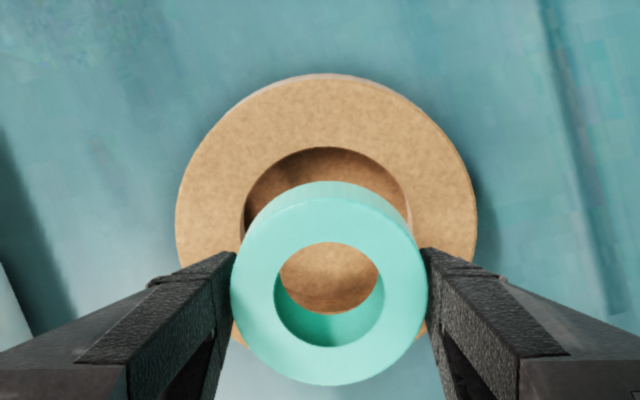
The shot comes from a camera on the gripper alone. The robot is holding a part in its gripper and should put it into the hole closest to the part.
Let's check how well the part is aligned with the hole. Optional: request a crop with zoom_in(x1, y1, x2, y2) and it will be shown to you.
zoom_in(150, 60, 490, 400)
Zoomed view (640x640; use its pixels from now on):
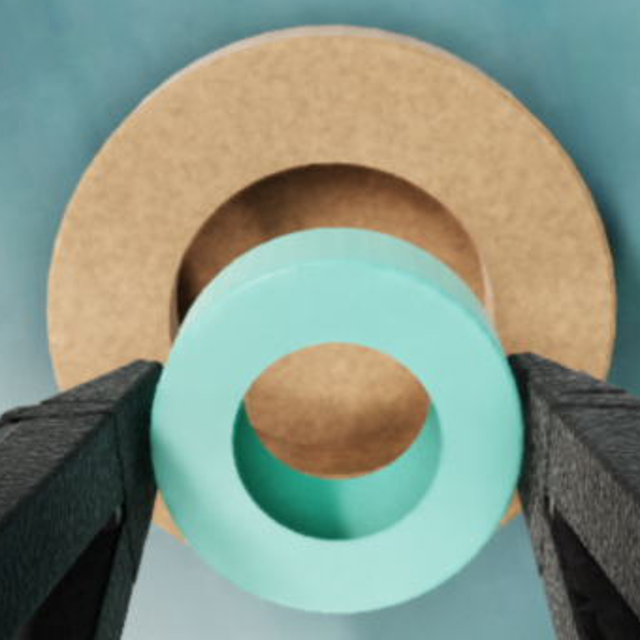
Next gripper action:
Move the part 2.3 mm closer to the camera. Then push it straight in.
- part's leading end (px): (337, 391)
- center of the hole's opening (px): (331, 323)
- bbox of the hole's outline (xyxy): [169, 163, 494, 474]
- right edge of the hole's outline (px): (494, 315)
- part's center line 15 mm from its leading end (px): (336, 431)
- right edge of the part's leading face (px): (505, 384)
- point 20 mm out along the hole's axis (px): (333, 368)
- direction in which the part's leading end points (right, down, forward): [0.01, -0.22, 0.97]
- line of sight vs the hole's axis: 17 degrees
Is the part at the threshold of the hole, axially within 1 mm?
no
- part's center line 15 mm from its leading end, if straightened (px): (339, 434)
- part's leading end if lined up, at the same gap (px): (333, 374)
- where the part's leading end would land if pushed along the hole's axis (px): (334, 338)
